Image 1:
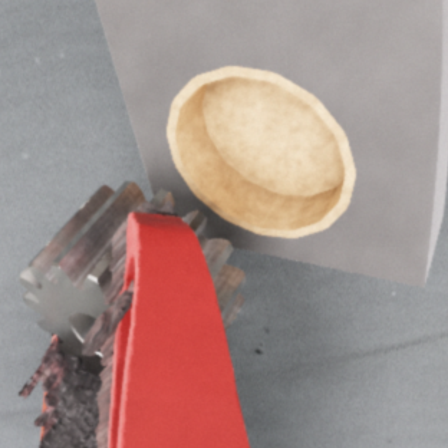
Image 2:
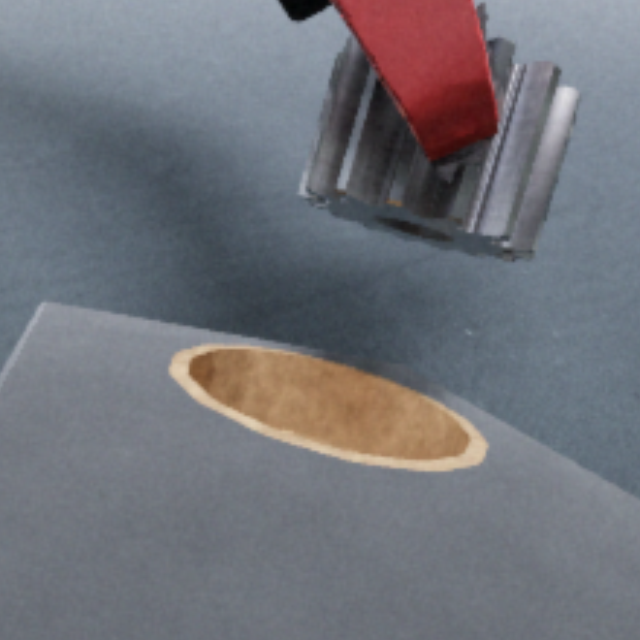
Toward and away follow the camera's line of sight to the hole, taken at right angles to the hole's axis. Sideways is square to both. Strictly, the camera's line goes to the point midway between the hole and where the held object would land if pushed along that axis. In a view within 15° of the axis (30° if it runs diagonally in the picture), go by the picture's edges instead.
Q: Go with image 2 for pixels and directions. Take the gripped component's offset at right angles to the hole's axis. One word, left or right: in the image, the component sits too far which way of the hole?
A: right

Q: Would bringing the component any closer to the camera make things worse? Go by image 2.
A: No

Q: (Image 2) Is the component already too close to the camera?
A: No

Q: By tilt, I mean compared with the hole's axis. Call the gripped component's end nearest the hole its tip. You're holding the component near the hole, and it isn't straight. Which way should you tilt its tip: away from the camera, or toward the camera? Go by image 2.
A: away
